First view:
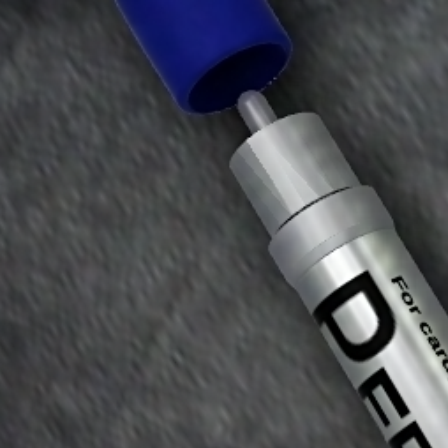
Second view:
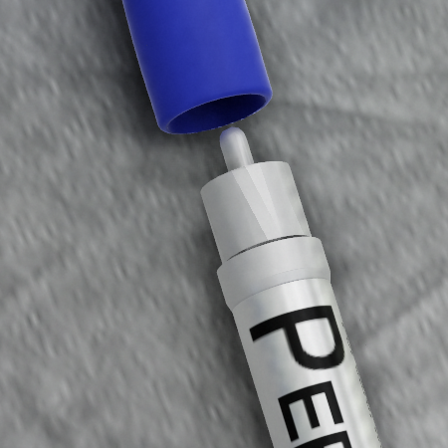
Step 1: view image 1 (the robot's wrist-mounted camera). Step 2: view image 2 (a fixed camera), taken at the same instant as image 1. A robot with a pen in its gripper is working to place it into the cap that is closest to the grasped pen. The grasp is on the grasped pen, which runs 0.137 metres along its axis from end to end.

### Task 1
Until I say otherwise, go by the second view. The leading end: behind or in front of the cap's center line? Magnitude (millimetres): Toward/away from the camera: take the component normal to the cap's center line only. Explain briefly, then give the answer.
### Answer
The second view: leading end at (229, 128), cap at (216, 113)
The first view: leading end at (245, 93), cap at (237, 78)
Let g be the gap along the axis, d the offset away from the second view's camera, and s the offset to the right in the second view
s ≈ 1.1 mm
In the second view it looks 2.4 mm out along the axis: 0.96 g + 0.26 d = 2.4
In the first view it looks -0.2 mm across the axis (right is positive): 0.74 d + 0.67 s = -0.2
Solving: g = 2.8 mm, d = -1.3 mm
Answer: In front, 1.3 mm

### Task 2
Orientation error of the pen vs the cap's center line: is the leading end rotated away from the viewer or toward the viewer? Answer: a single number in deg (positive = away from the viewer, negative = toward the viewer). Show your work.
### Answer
If it were straight, the pen would be seen about 75° from end-on
It's seen about 74° from end-on
Its back end leans 75 - 74 = 1° toward the viewer, so its leading end points away from the viewer
Answer: 1

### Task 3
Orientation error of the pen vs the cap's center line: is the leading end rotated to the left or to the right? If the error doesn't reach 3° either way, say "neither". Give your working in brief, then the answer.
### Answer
Leading end at (229, 128)
30 mm back along its center line: (291, 328)
If it were straight, that would be at (290, 330)
The difference has a component of 1.7 px to the right
At about 7.28 px/mm, that's 1.7 / 7.28 = 0.2 mm
Its back end leans asin(0.2 / 30) = 0° that way
Answer: neither
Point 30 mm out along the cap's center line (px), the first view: (359, 274)
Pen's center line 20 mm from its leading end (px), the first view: (324, 224)
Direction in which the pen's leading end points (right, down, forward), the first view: [-0.52, -0.84, 0.16]
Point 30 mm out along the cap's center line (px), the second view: (277, 314)
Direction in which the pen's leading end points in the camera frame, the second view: [-0.29, -0.92, 0.25]
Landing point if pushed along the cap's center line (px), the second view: (223, 109)
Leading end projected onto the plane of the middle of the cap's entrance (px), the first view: (233, 74)

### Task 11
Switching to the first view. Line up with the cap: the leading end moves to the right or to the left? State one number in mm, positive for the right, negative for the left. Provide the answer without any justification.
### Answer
0.2
